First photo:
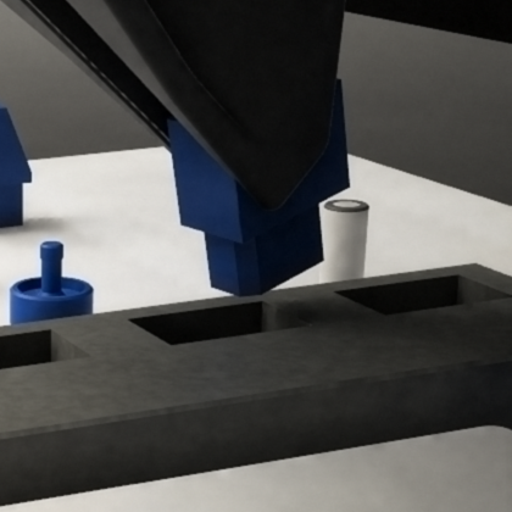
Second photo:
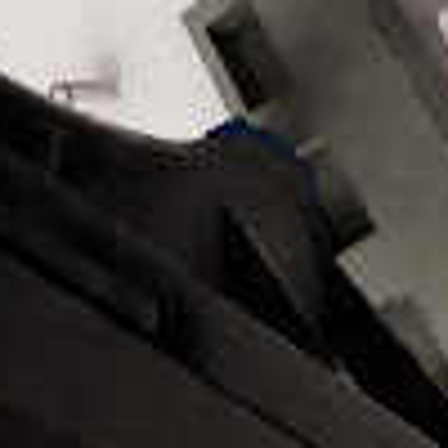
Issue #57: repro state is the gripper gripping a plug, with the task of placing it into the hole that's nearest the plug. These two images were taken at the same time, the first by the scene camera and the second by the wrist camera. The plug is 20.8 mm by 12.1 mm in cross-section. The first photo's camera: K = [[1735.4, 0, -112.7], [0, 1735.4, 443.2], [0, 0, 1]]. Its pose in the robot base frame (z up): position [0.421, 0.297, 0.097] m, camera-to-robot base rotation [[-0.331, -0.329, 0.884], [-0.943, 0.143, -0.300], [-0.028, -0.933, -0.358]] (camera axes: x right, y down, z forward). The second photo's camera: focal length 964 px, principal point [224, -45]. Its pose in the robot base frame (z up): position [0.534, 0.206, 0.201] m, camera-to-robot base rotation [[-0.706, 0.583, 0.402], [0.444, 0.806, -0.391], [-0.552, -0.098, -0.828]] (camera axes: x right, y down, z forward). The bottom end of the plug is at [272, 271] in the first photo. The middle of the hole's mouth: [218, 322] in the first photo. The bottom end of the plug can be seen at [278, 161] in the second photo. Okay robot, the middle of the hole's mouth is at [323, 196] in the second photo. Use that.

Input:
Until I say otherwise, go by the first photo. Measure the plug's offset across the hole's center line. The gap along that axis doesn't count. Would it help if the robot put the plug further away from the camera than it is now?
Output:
No

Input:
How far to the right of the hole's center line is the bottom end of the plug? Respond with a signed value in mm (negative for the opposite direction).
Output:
7.1

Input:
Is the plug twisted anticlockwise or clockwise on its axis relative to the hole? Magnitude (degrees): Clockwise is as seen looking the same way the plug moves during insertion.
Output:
14.3° anticlockwise

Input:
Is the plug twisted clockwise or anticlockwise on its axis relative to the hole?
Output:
anticlockwise

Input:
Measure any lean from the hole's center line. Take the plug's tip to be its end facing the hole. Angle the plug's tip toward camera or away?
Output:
toward

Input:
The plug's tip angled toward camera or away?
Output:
away

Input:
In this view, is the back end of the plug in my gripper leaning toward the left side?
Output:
Yes

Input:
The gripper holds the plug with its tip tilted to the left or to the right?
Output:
The tip is tilted to the right.
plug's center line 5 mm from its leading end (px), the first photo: [268, 239]
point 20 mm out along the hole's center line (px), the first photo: [224, 181]
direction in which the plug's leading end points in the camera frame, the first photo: [0.20, 0.85, 0.48]
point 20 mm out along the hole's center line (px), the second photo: [273, 208]
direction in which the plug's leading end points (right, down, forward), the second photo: [0.39, -0.03, 0.92]
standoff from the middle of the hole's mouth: 5.7 mm
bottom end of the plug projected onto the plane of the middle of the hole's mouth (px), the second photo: [292, 159]
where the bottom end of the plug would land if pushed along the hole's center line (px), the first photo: [270, 309]
